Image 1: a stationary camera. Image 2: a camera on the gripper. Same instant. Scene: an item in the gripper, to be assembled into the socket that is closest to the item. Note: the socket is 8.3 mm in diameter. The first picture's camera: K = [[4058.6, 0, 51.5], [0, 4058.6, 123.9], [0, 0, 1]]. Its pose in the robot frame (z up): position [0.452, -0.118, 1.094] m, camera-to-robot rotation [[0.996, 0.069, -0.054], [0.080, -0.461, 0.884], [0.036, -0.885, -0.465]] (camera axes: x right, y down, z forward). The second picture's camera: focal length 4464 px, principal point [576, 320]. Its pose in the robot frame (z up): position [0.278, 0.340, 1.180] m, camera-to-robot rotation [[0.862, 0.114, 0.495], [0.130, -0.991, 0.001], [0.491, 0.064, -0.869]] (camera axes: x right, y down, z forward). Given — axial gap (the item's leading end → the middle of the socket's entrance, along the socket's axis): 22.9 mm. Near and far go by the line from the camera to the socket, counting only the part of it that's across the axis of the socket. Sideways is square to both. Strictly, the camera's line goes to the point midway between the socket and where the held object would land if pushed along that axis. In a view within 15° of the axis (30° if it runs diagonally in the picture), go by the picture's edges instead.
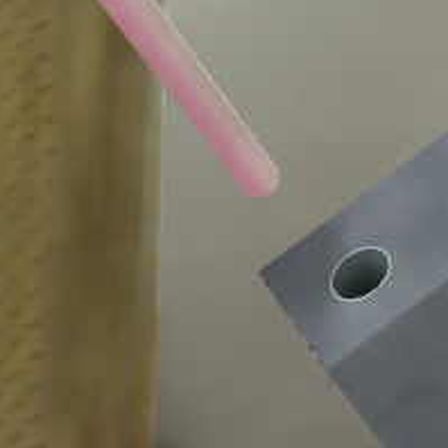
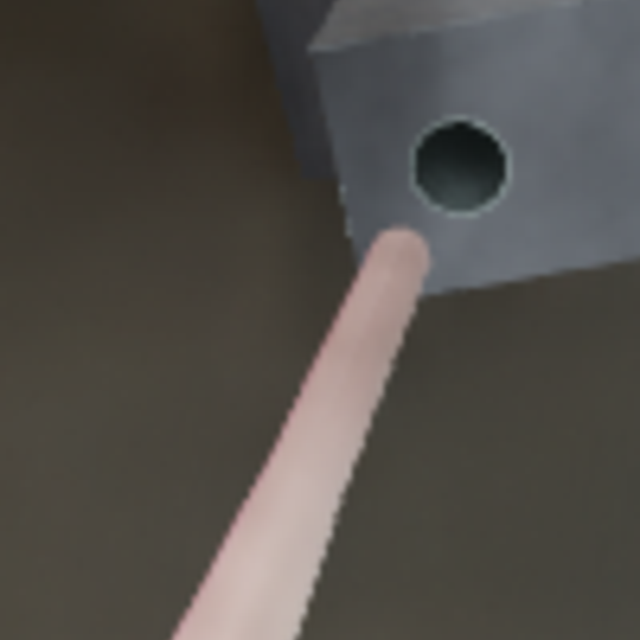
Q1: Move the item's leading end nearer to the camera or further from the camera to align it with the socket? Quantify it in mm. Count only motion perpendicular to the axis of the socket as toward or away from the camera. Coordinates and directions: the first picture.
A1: 1.1 mm further

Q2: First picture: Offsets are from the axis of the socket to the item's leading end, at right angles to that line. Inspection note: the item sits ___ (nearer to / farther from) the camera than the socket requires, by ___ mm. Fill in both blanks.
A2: Nearer to, 1.1 mm

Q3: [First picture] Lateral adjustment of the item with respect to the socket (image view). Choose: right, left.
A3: Right
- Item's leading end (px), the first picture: [265, 186]
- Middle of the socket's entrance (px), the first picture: [360, 273]
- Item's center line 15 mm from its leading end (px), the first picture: [210, 112]
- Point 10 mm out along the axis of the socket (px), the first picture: [326, 228]
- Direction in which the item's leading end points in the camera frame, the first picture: [0.50, 0.63, 0.59]
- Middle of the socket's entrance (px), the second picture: [459, 167]
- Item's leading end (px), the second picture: [401, 254]
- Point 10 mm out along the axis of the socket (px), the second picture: [448, 195]
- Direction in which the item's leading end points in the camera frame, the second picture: [0.07, -0.27, 0.96]
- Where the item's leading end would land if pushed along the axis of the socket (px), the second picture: [429, 186]
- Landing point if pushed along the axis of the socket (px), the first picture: [345, 292]

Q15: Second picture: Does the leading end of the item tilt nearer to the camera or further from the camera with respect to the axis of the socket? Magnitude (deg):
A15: 1 degree further
